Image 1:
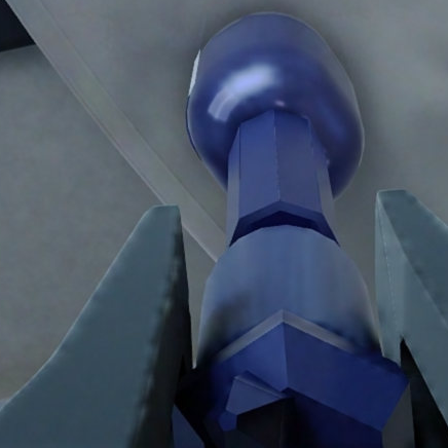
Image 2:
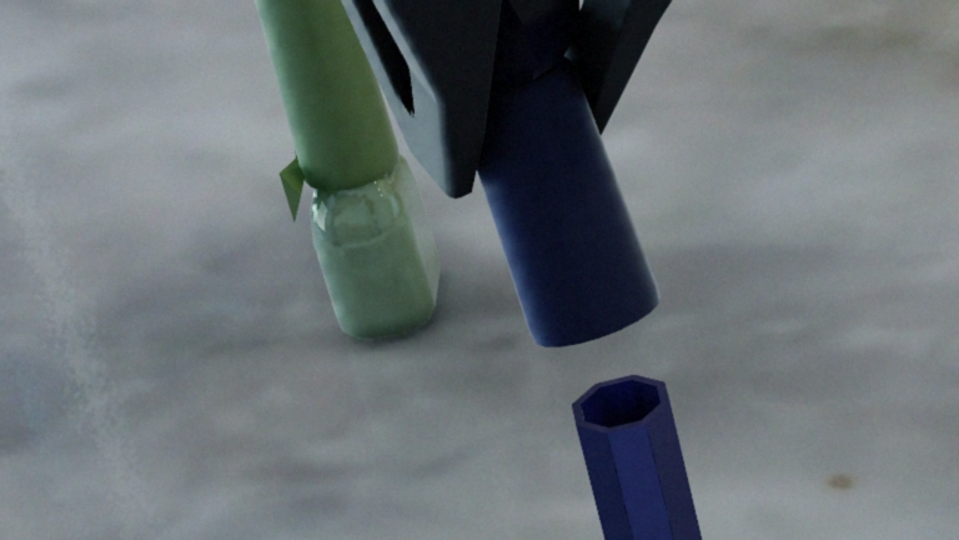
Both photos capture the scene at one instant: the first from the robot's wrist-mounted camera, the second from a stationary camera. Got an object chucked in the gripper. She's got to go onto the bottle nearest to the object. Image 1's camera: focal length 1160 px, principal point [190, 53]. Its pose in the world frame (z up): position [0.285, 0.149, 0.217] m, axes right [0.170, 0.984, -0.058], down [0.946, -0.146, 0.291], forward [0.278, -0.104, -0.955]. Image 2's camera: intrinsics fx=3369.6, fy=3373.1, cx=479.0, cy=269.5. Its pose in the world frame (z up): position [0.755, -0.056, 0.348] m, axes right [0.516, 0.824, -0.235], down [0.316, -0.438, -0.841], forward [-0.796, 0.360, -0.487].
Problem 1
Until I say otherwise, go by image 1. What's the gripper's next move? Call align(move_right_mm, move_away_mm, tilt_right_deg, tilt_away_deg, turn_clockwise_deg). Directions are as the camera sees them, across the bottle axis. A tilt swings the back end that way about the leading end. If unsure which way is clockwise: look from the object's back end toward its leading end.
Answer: align(0.0, 0.5, 0, 14, 0)
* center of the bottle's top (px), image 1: [283, 253]
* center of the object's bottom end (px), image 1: [285, 305]
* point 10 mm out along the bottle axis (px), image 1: [284, 288]
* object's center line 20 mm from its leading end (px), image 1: [288, 353]
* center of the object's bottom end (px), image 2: [596, 318]
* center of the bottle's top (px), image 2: [620, 402]
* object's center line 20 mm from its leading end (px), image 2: [554, 198]
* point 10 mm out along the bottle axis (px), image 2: [606, 349]
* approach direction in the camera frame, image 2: [0.23, 0.84, 0.49]
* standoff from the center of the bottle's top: 15.4 mm
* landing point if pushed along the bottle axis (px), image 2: [618, 401]
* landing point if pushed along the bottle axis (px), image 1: [283, 250]
